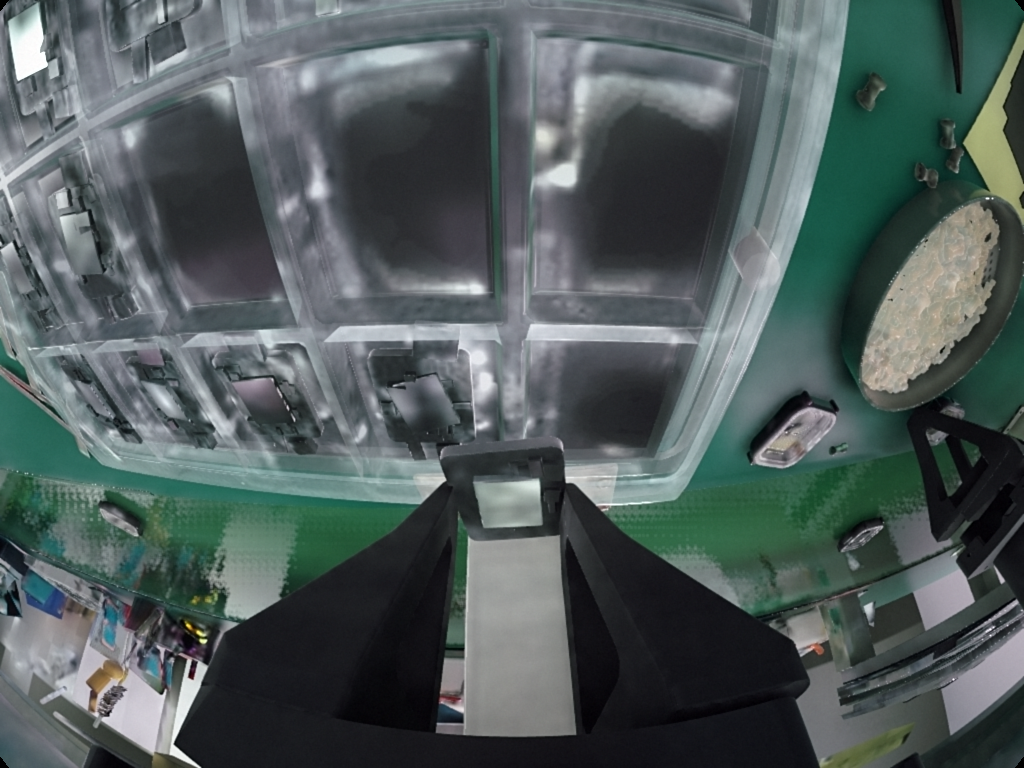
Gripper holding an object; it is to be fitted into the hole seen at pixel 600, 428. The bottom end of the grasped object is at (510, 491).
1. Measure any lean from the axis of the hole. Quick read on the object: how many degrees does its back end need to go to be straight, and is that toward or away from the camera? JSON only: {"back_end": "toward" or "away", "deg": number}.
{"back_end": "away", "deg": 6}
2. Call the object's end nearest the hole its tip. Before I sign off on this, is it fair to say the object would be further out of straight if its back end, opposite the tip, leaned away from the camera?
No
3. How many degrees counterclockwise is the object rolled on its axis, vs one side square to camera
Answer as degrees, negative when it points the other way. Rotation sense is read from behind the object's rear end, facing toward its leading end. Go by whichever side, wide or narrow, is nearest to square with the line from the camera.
8
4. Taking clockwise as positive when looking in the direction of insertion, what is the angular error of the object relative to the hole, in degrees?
-9°
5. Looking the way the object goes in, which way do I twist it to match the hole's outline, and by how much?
Clockwise, 9°
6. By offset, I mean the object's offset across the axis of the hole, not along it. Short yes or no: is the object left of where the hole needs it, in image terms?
Yes
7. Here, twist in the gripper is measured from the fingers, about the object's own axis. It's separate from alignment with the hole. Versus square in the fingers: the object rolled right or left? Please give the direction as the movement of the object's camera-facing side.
left
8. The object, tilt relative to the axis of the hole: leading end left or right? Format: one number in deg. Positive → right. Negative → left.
0
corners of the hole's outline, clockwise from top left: (527, 341), (704, 345), (647, 485), (520, 488)
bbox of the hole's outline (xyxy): [520, 341, 704, 488]
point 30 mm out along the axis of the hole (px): (616, 519)
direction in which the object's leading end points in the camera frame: [0.00, -0.62, 0.79]
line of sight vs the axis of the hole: 51°
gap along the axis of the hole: 20.0 mm
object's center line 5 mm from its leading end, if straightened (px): (510, 507)
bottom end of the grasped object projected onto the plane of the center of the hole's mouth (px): (510, 432)
